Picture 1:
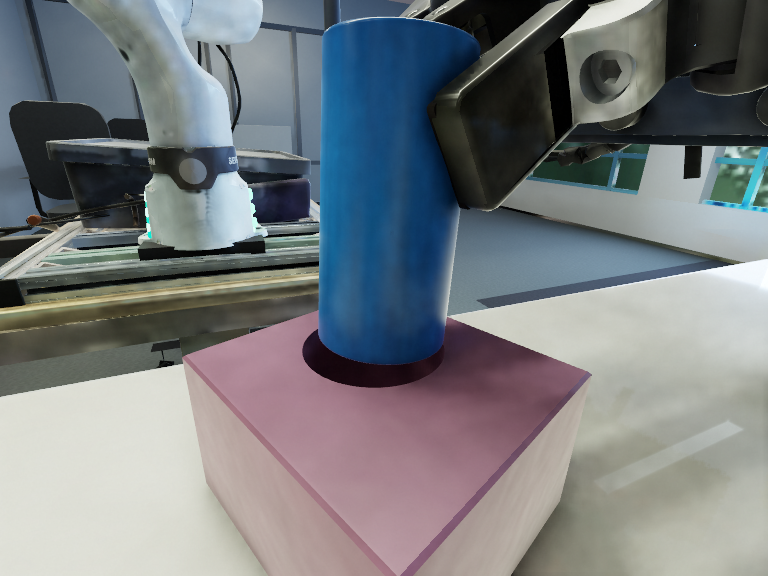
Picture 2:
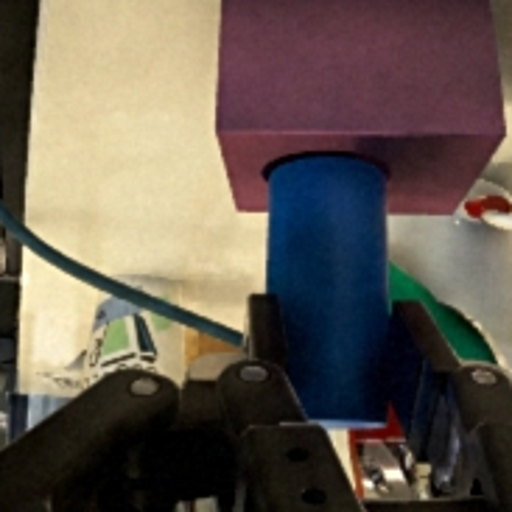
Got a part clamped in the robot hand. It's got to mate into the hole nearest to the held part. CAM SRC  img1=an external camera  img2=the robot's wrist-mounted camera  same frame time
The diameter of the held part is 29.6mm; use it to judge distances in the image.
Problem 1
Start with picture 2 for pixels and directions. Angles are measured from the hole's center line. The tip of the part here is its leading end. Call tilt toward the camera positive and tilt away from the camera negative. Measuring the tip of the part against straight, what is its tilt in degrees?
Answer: -4°

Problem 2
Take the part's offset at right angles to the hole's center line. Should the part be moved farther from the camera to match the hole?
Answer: Yes
